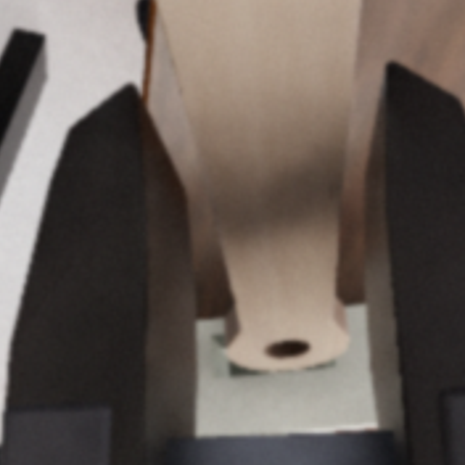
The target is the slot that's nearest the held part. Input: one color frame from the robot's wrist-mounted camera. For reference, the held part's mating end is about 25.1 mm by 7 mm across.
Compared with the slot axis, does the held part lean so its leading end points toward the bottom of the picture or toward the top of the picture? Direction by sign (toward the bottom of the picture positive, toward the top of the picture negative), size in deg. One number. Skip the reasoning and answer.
13.4

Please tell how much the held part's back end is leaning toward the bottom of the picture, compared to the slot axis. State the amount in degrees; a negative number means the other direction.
-13.4

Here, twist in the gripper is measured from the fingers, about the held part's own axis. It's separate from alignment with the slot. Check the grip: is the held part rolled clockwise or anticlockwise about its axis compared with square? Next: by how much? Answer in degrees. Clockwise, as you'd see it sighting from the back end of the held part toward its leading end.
4.1° anticlockwise
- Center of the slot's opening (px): x=272, y=351
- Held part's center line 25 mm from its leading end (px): x=284, y=307
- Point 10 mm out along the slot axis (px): x=271, y=344
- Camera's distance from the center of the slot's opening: 14.6 cm
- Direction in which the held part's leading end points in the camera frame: [0.05, 0.34, 0.94]
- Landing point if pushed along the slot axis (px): x=288, y=358
